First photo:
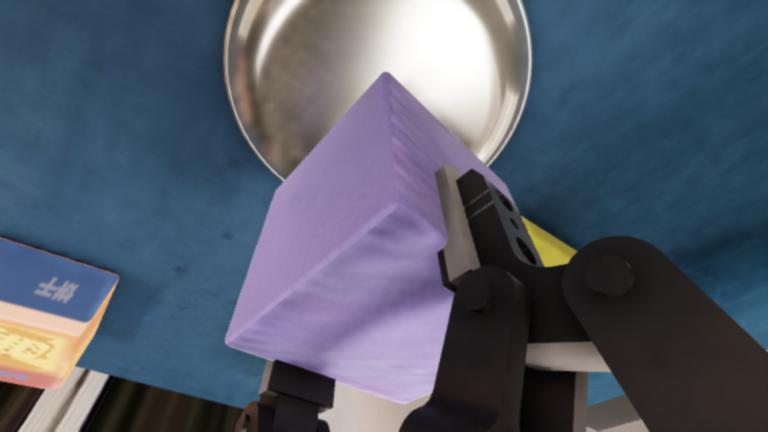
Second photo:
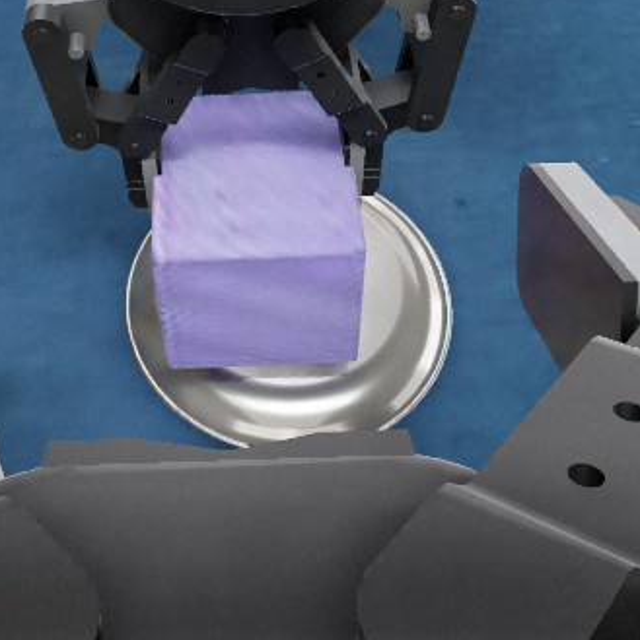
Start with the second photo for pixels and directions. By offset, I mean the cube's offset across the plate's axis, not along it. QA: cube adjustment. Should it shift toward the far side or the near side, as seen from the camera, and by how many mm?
Far side, 18 mm
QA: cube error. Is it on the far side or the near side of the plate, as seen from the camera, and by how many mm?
Near side, 18 mm
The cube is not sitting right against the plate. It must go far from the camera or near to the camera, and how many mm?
Far from the camera, by 18 mm.
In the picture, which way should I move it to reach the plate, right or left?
right
